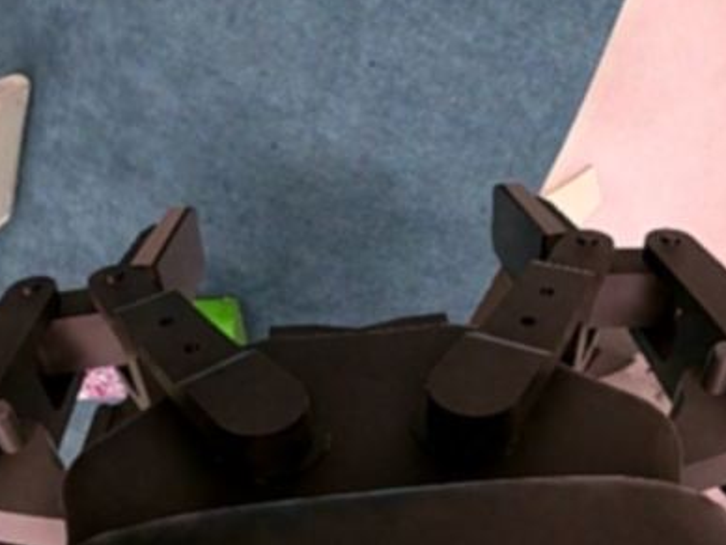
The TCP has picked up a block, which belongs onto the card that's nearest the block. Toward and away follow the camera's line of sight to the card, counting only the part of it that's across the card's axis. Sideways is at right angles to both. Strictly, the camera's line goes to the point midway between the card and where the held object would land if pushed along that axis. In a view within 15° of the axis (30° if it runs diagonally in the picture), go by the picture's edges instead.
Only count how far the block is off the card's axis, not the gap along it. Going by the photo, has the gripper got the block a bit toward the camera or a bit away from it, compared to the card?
A bit toward the camera, 19.1 mm.

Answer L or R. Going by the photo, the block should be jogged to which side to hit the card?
R

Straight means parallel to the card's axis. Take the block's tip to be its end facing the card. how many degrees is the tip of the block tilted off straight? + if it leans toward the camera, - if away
+5°

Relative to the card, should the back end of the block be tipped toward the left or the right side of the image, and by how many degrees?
Toward the left side, 4 degrees
